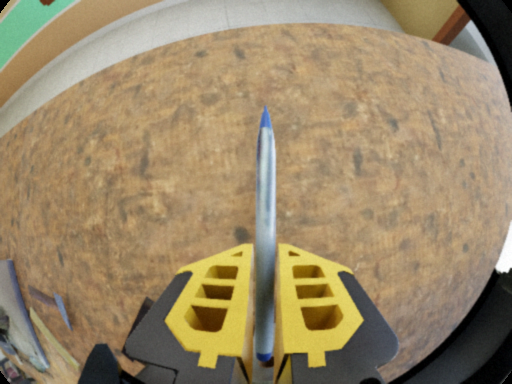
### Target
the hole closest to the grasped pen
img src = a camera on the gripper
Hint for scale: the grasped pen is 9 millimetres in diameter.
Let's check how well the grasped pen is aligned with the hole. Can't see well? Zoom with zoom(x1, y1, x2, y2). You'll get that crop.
zoom(230, 284, 330, 384)
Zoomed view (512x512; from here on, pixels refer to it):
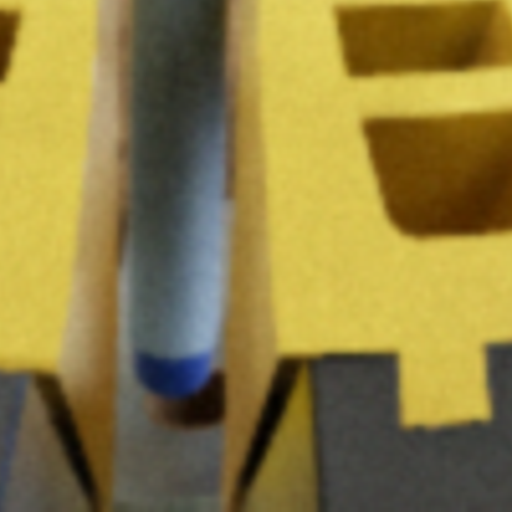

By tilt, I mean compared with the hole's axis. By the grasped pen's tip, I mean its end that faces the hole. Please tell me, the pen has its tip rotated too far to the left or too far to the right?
Too far to the left.

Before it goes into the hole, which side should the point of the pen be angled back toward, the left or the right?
It should be angled back toward the right.

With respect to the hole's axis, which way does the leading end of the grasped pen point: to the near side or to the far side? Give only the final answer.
far side

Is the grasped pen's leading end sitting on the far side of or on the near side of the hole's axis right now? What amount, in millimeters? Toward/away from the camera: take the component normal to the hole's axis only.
far side, 1 mm
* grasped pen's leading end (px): (171, 381)
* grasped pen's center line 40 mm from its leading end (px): (178, 62)
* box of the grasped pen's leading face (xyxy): [134, 360, 208, 403]
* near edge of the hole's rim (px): (205, 426)
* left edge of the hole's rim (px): (149, 406)
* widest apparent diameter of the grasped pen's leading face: 73 px
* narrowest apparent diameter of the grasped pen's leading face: 42 px
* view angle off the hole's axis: 51 degrees
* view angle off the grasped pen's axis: 50 degrees
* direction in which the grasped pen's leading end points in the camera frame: [0.00, 1.00, -0.07]
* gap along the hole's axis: 2 mm
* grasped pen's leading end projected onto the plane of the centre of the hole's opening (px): (174, 396)
